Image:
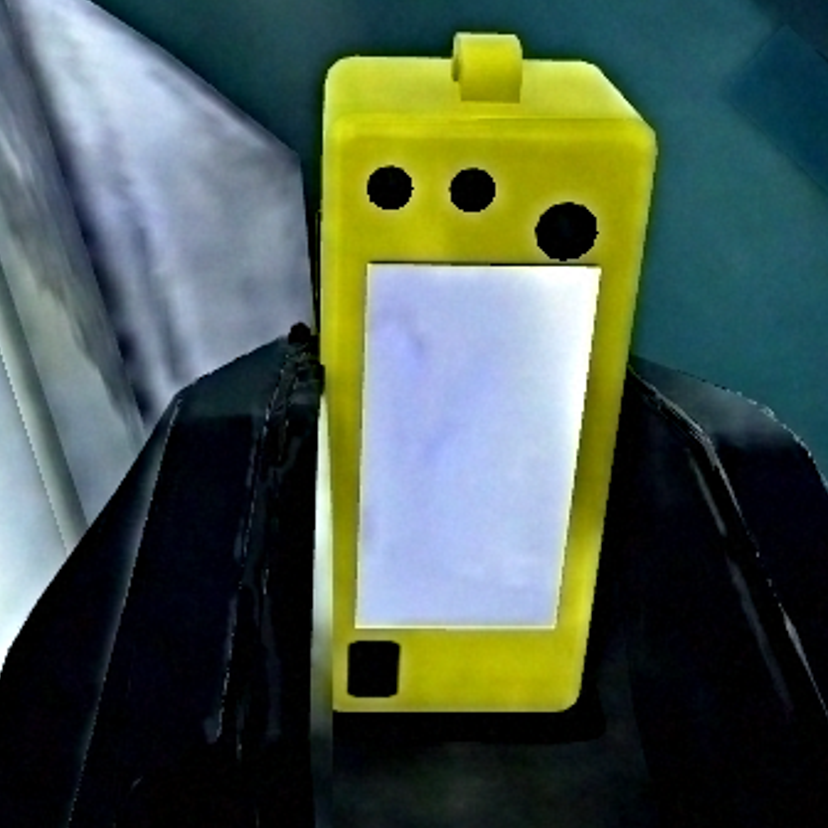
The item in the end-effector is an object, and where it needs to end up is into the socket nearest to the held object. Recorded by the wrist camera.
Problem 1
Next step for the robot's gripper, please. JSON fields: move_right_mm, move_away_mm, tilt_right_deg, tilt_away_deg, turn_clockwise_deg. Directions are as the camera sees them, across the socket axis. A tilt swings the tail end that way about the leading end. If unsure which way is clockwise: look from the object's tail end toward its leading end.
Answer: {"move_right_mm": 1.8, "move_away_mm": 2.1, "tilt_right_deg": 1, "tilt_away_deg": -5, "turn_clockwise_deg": 1}
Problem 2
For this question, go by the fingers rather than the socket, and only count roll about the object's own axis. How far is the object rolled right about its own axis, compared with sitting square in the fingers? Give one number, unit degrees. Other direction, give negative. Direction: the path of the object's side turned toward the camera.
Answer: +2
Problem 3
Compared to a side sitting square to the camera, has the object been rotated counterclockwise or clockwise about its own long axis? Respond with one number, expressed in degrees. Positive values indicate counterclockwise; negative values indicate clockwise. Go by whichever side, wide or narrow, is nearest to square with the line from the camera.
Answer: +8
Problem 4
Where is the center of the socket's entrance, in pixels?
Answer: [455, 644]
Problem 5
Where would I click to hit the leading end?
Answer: [439, 642]
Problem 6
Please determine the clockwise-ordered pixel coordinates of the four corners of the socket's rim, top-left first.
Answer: [326, 561], [567, 565], [609, 743], [321, 740]
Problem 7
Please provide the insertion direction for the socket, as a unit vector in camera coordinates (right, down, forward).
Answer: [-0.03, 0.89, 0.46]
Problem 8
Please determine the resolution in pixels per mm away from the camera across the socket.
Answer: 7.5
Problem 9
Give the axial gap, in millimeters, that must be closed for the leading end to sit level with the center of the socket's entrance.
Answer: 2.4 mm
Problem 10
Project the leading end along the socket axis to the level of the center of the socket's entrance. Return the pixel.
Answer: [437, 658]
